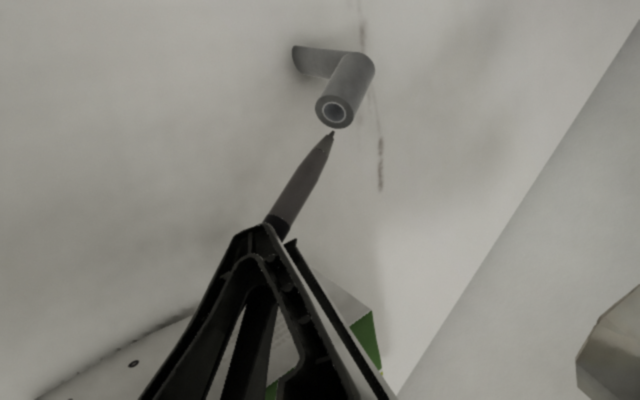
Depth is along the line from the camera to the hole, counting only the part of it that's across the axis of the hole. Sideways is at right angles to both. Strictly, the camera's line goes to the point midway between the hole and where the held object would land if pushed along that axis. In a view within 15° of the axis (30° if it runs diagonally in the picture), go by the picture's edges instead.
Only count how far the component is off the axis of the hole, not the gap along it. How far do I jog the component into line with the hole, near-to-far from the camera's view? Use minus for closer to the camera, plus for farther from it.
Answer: -5.8 mm

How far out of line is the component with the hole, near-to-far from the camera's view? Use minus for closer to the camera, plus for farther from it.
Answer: +5.8 mm

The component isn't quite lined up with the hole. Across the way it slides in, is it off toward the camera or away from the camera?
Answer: away

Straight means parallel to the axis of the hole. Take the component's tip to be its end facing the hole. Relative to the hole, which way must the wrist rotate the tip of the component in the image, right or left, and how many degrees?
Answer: Left, 4 degrees

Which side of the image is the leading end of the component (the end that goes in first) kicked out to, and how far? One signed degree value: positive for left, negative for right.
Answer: -4°

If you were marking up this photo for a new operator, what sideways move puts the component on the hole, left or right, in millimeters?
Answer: Left, 3.2 mm

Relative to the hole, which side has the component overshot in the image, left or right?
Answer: Right

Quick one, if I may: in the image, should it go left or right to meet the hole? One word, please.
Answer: left

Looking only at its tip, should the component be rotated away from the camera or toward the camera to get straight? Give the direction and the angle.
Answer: Away from the camera, 15°

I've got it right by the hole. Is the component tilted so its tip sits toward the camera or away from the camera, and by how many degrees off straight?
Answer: Tip toward the camera, 15°

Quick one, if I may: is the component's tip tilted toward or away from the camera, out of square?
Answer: Toward
